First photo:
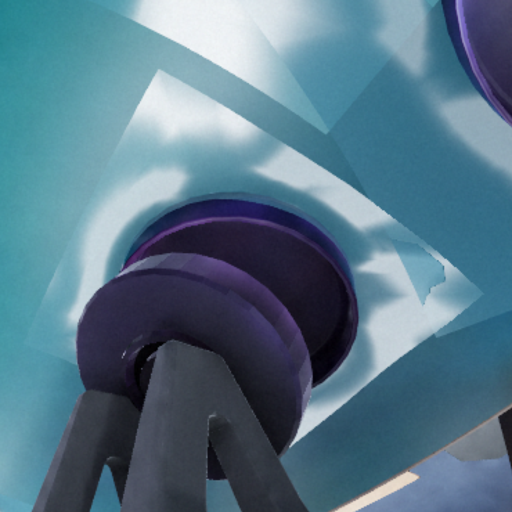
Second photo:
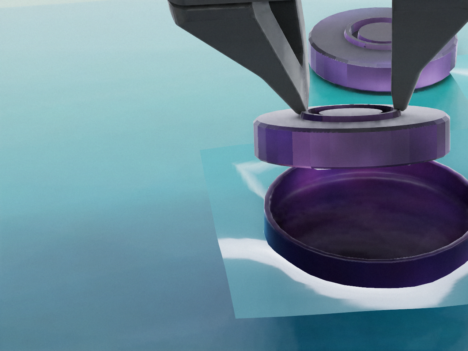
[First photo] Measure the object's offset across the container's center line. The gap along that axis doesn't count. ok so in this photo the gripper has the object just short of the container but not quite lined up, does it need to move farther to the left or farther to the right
farther to the right
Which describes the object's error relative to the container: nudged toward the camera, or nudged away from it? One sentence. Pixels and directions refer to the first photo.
It's nudged away from the camera.
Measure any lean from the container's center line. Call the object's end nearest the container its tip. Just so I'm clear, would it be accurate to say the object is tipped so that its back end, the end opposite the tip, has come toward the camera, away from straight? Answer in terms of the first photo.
Yes
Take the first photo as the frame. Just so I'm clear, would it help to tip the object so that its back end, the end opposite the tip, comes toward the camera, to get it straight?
No
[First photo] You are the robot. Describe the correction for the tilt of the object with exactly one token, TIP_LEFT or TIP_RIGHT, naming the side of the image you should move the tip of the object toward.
TIP_LEFT
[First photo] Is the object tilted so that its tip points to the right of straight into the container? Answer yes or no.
yes
